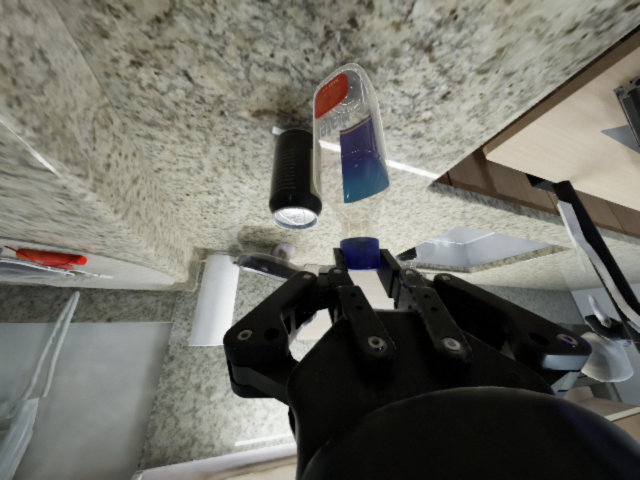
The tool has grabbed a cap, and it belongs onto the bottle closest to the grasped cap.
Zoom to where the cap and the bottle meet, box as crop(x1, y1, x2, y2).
crop(330, 200, 430, 300)
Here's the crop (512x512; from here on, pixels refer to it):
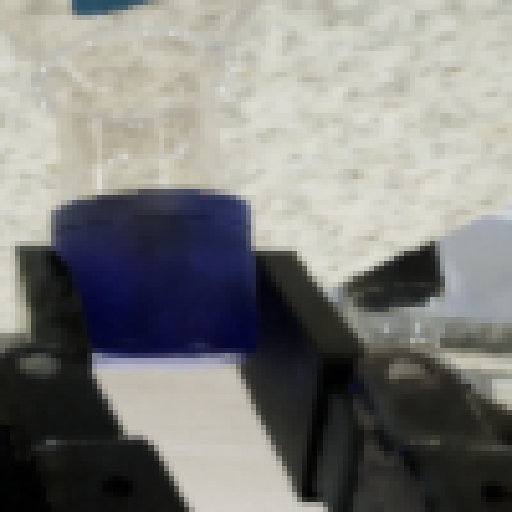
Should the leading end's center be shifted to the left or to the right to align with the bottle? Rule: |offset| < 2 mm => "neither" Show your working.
Leading end at (148, 211), bottle at (142, 187)
Gap along the axis ≈ 4.3 mm
Pushed straight on, it lands at (146, 185)
Its miss has a component of 4.4 px to the right
Scale that way ≈ 6.49 px/mm
Offset = 4.4 / 6.49 = 0.7 mm
=> neither
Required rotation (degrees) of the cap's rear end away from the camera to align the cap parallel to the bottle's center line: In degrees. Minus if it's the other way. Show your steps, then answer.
If it were straight, the cap would be seen about 68° from end-on
It's seen about 78° from end-on
Its rear end leans 78 - 68 = 10° further from the camera, so its leading end points nearer to the camera
=> -10
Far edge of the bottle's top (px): (145, 217)
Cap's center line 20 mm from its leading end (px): (155, 340)
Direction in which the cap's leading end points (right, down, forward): [-0.01, -0.98, 0.22]
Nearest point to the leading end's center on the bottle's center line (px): (144, 212)
